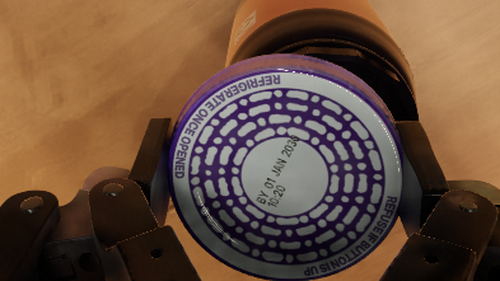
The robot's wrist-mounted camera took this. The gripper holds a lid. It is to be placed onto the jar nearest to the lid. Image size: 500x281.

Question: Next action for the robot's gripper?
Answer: Shift the lid 13 mm right and 5 mm away from the camera. Then slide it straight on.
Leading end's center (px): [283, 164]
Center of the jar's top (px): [325, 139]
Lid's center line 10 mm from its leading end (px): [284, 180]
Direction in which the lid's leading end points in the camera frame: [0.13, -0.25, 0.96]
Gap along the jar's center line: 24 mm
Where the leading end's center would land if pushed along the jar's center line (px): [281, 129]
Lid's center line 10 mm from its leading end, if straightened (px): [284, 181]
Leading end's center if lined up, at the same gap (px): [332, 175]
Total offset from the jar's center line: 14 mm
